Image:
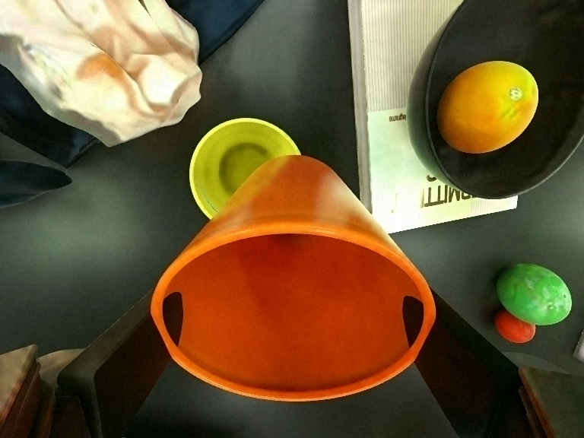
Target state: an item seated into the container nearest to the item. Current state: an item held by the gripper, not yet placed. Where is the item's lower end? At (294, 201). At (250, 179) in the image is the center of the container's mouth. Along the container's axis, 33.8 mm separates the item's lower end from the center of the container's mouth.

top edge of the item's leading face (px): (294, 156)
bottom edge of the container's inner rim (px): (252, 231)
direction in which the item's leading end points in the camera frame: [0.01, -0.53, 0.85]
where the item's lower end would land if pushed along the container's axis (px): (284, 193)
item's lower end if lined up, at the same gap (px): (251, 184)
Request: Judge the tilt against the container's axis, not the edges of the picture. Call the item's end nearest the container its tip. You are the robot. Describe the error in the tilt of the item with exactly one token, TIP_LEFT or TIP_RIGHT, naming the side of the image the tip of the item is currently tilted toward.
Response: TIP_RIGHT
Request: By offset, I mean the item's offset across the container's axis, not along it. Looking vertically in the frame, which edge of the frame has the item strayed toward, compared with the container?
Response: The bottom edge
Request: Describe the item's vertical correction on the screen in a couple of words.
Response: Move it up
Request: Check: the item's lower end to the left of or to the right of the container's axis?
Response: right
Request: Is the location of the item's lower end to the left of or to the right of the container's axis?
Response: right
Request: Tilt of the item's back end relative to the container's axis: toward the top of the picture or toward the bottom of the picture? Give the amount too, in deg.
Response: 18 degrees down
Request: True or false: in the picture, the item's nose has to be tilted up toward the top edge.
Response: False
